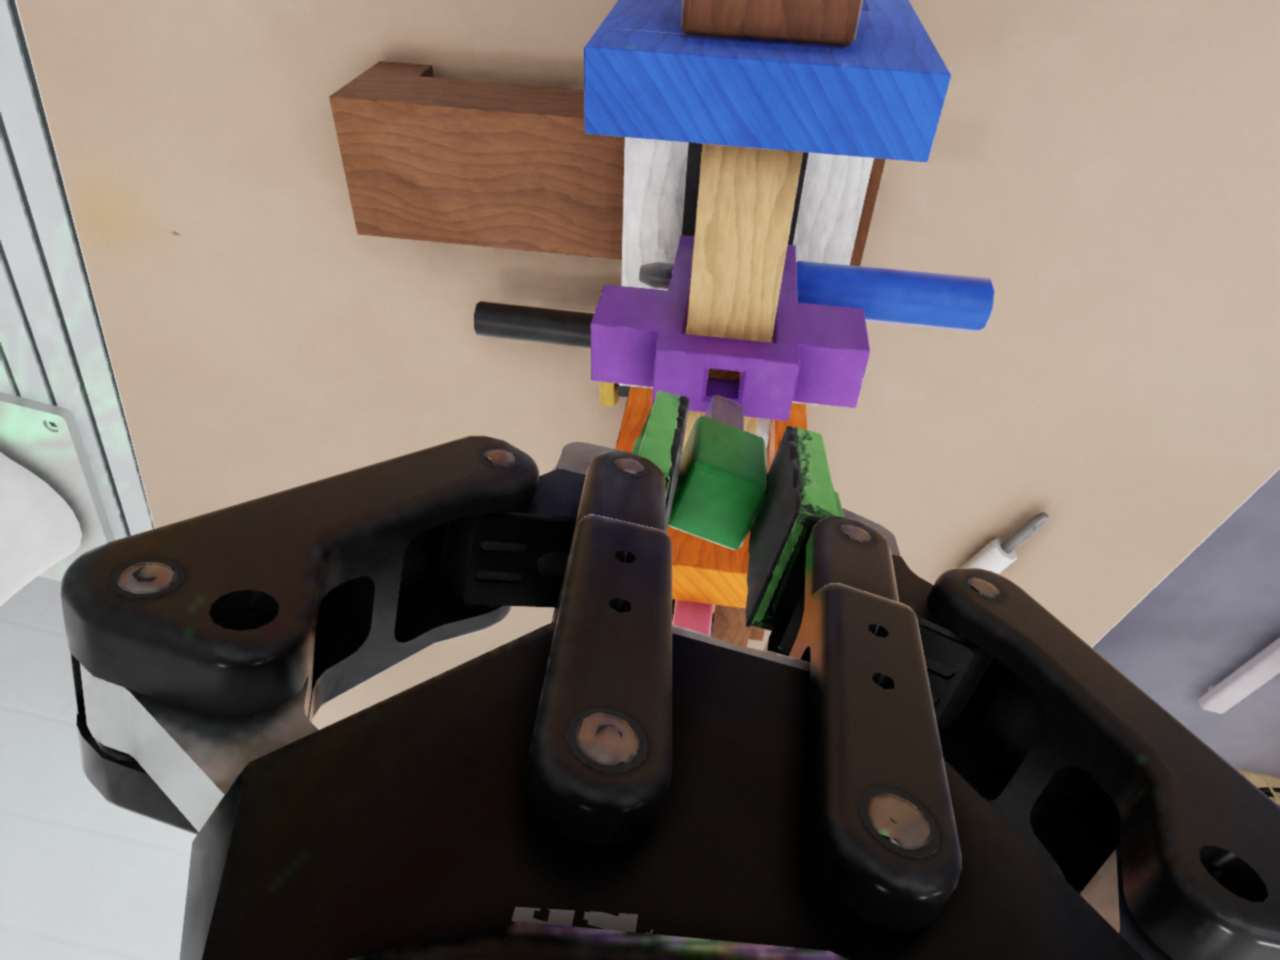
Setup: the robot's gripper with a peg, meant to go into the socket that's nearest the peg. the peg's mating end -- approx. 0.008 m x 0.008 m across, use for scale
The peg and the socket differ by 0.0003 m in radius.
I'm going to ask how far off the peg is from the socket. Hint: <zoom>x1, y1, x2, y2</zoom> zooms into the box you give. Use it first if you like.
<zoom>660, 310, 850, 500</zoom>
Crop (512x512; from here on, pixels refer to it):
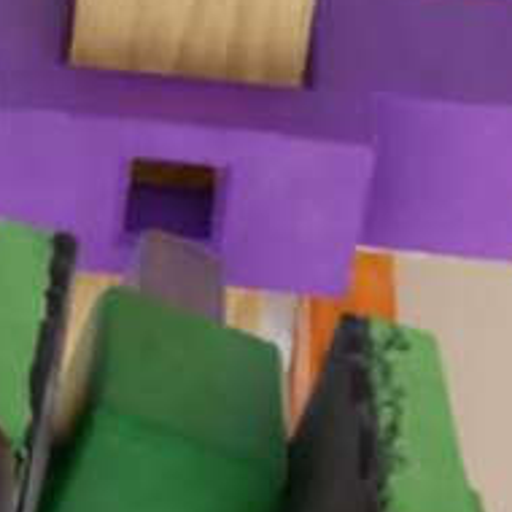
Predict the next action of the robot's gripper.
Swing the peg's rear end 14 degrees away from the camera, pivoting on its leading end. Twist it 16 degrees counterclockwise, as seen from its rear end. Then push it straight in.
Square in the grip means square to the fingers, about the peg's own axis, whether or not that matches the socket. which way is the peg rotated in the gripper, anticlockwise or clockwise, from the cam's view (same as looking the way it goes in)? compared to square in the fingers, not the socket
clockwise
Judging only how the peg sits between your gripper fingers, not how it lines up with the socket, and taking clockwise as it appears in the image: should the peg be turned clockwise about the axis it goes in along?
No
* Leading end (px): (170, 261)
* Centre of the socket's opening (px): (170, 205)
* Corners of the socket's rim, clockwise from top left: (125, 159), (225, 169), (213, 250), (116, 240)
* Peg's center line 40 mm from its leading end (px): (156, 460)
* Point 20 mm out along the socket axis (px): (158, 334)
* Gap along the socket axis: 8 mm
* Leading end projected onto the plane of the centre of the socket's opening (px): (174, 210)
